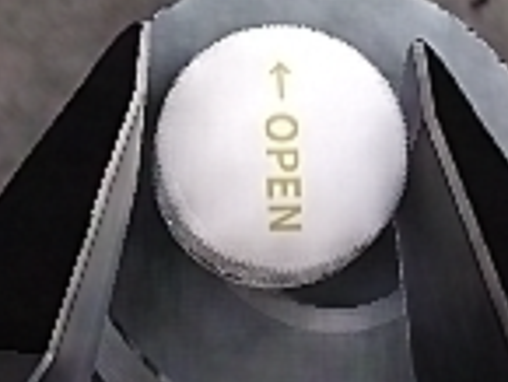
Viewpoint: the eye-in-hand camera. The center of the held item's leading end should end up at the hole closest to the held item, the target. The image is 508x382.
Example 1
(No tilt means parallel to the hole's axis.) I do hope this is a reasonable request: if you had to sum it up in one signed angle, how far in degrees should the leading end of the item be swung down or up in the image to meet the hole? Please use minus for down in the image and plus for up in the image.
-8°
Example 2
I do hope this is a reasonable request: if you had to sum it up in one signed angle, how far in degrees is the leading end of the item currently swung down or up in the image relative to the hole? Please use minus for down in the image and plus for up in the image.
+8°
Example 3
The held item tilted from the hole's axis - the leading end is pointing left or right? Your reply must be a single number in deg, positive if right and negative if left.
5
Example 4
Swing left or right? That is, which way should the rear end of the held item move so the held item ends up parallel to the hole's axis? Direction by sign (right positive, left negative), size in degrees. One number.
5
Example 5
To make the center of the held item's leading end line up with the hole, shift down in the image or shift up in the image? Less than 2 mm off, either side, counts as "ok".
ok
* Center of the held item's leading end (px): [271, 170]
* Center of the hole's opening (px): [327, 190]
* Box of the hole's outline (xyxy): [208, 78, 442, 308]
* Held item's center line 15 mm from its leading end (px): [285, 145]
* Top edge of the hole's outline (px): [325, 79]
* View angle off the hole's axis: 23°
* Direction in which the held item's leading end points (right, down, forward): [-0.10, 0.22, 0.97]
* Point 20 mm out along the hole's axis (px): [367, 138]
